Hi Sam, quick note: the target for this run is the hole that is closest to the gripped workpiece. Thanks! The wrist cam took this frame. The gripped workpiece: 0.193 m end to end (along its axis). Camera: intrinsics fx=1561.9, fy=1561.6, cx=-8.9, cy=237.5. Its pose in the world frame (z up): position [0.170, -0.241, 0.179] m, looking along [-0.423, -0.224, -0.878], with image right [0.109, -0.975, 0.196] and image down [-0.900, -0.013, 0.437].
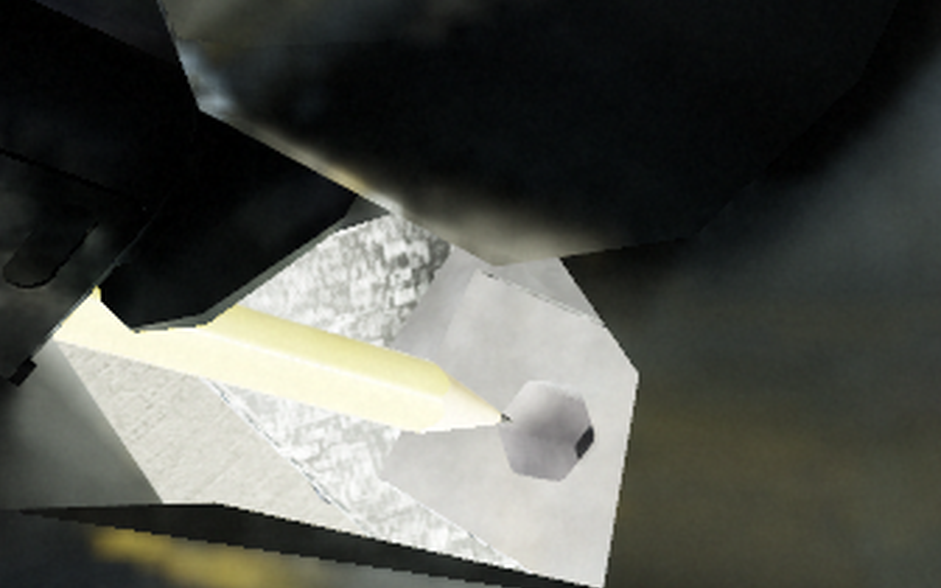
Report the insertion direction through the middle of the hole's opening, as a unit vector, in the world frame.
[-0.40, -0.87, -0.29]
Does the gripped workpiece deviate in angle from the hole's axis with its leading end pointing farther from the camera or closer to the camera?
closer
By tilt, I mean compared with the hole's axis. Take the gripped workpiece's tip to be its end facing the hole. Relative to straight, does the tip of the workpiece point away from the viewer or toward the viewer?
toward
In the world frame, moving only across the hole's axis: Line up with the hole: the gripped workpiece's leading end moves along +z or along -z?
+z
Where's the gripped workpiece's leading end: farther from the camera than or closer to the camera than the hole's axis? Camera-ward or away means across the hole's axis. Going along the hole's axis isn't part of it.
farther
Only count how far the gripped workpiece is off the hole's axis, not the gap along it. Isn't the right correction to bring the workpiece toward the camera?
Yes
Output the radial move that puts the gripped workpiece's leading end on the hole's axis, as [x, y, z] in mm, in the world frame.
[0.9, -1.3, 2.7]
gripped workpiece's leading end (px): (512, 421)
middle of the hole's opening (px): (545, 430)
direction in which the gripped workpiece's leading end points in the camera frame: [0.82, 0.24, 0.52]
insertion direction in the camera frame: [0.75, 0.24, 0.61]
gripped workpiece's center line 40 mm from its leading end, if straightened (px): (282, 349)
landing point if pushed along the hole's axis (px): (520, 424)
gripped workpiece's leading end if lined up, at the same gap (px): (537, 427)
